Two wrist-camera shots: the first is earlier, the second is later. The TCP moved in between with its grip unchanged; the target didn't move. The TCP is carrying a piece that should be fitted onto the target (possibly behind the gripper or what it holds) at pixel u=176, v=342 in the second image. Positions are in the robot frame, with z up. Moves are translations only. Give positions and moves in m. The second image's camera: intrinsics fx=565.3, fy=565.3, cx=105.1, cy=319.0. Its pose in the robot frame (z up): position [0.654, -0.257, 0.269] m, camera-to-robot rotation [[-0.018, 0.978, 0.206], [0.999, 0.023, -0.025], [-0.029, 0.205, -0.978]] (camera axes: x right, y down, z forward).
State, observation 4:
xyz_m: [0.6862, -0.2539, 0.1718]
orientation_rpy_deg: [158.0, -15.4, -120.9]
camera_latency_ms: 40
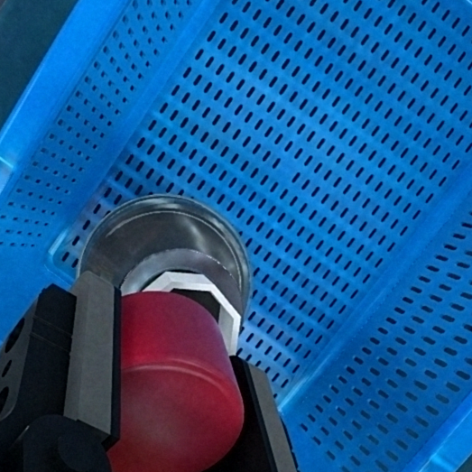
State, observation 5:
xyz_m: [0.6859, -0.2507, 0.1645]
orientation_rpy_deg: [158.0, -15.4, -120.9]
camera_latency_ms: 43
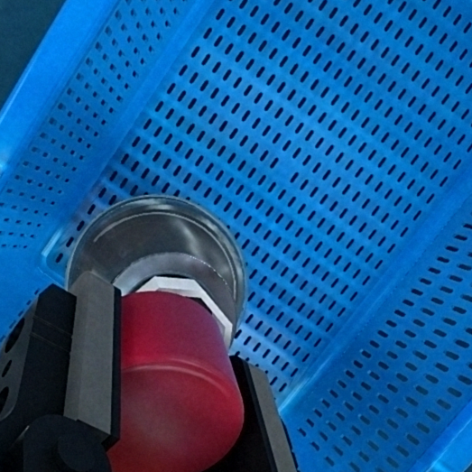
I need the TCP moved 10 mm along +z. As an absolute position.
[0.6859, -0.2507, 0.1745]
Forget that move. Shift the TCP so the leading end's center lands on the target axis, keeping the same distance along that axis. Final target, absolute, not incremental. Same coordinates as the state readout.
[0.6851, -0.2447, 0.1645]
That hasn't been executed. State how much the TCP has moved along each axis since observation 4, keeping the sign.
[-0.0003, 0.0032, -0.0073]
